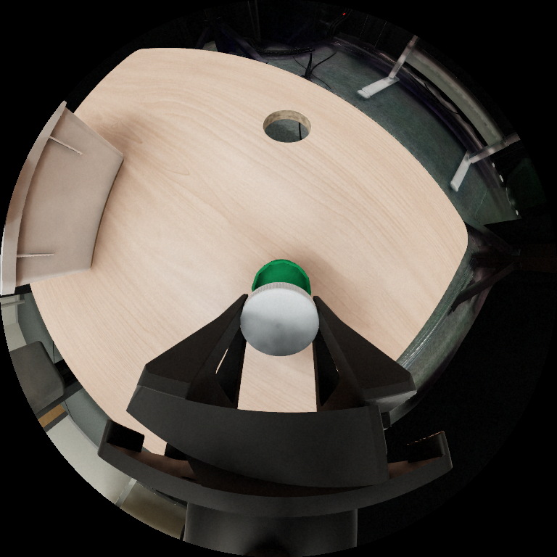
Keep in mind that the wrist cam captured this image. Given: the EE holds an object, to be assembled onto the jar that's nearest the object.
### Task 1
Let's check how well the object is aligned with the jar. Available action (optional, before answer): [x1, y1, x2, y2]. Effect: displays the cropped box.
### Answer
[170, 220, 360, 410]
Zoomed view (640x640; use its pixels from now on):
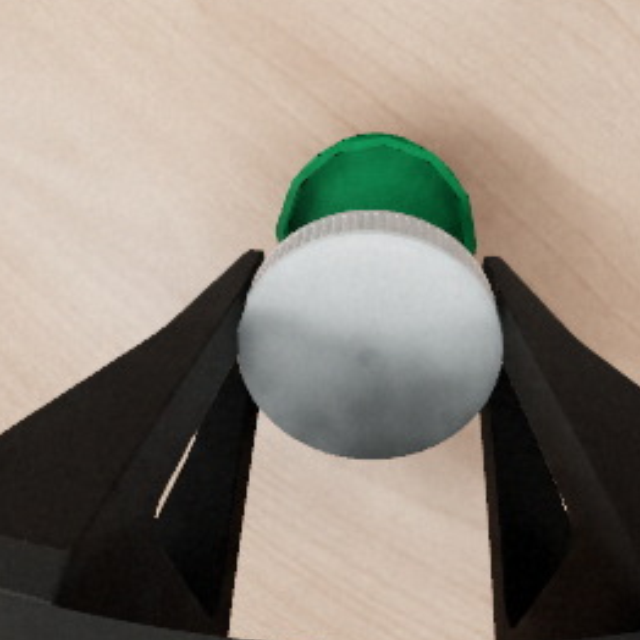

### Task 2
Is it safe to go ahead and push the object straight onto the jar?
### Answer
No. Tilt the object's back end 13° up in the image, pivoting on its leading end. Move the object 0.9 mm right and 13.4 mm up in the image. Then slide it straight on.

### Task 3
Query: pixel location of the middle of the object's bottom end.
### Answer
(370, 329)

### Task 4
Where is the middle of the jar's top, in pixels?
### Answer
(376, 239)

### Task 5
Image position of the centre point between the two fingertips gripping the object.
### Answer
(373, 278)

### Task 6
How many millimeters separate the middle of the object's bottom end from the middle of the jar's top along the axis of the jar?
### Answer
Hard to tell when looking along the axis: roughly 5 to 18 mm. A side view would help.

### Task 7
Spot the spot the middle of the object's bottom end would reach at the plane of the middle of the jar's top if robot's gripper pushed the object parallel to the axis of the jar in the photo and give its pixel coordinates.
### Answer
(370, 314)

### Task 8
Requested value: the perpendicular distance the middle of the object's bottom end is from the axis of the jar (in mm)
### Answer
13.5 mm
